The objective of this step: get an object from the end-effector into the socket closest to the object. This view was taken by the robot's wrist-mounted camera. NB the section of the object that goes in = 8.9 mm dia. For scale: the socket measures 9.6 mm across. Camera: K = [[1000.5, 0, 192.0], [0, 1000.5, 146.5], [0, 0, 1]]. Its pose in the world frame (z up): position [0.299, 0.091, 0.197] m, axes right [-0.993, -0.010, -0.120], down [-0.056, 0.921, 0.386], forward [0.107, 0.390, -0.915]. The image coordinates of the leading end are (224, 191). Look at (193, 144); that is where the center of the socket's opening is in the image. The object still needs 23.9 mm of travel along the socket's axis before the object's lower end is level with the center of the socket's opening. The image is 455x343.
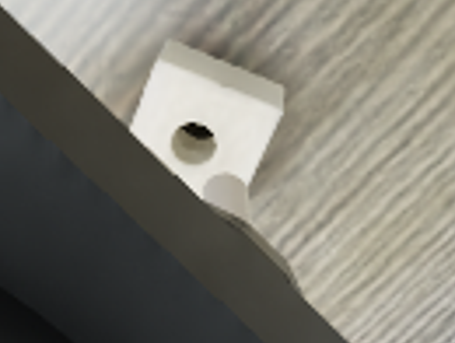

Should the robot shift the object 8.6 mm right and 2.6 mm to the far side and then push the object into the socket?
Not yet. That move goes the wrong way. Swing the object's rear end 7° left, pivoting on its leading end. Shift the object 8.6 mm left and 2.6 mm to the far side. Then guide it straight in.

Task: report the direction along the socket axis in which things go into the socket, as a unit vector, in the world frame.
[0.00, 0.00, -1.00]

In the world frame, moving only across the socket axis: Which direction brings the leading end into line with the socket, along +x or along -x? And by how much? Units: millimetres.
9.0 mm +x

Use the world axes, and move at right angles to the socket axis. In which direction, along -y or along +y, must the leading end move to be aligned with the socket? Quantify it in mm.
0.7 mm +y

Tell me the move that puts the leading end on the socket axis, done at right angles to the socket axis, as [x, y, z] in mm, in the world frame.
[9.0, 0.7, 0.0]
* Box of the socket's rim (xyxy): [171, 123, 215, 165]
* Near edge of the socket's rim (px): (198, 124)
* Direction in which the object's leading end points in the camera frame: [0.01, -0.44, 0.90]
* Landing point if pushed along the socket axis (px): (235, 144)
